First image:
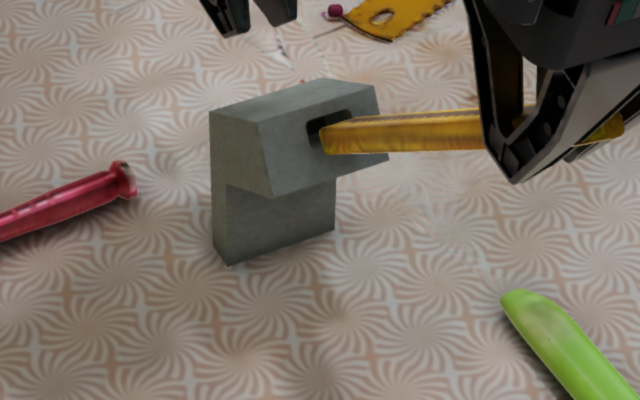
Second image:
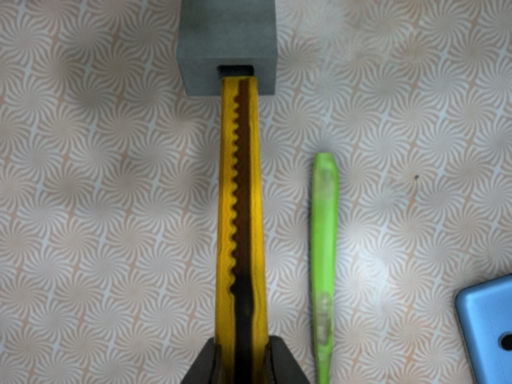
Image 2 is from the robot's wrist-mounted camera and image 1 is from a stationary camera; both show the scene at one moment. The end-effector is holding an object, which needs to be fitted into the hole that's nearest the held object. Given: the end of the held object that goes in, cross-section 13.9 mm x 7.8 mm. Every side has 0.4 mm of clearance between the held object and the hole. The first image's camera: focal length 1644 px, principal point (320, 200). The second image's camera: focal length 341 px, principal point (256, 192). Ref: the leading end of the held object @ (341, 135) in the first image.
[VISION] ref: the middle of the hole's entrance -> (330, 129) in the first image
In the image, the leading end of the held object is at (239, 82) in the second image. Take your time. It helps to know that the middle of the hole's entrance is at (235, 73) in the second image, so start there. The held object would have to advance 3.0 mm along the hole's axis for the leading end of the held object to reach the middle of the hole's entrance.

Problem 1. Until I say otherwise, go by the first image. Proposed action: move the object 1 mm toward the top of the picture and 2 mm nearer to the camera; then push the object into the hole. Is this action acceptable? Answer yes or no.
No. Tilt the object's back end 7 degrees toward the bottom of the picture and 3 degrees further from the camera, pivoting on its leading end. Then make that move, and push it straight in.
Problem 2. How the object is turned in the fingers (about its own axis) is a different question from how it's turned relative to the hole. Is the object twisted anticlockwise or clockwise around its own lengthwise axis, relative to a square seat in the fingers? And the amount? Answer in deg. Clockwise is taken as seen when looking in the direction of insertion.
1 degree anticlockwise
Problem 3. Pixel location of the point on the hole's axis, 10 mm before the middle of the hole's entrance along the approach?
(346, 132)
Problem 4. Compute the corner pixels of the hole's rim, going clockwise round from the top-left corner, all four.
(304, 121), (350, 107), (356, 136), (311, 150)
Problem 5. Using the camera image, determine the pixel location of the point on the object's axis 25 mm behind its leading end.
(380, 133)
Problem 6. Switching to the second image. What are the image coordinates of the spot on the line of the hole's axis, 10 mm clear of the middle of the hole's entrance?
(235, 93)
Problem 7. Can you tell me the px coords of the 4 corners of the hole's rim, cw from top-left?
(216, 65), (253, 64), (253, 80), (218, 80)
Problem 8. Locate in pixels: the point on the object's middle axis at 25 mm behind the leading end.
(239, 131)
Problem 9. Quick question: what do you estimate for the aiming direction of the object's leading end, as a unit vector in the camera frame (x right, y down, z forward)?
[-0.03, -0.86, 0.50]
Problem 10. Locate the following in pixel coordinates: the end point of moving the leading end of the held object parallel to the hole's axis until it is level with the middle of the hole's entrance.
(239, 76)
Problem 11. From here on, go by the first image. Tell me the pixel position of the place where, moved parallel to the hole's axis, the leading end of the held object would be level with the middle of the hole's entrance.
(336, 134)
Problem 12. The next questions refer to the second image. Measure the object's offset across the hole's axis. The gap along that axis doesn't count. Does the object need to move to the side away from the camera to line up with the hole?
No
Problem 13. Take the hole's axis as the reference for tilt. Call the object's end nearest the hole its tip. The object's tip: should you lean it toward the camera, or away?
toward
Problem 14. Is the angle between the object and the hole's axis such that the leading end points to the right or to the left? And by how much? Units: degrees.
0 degrees
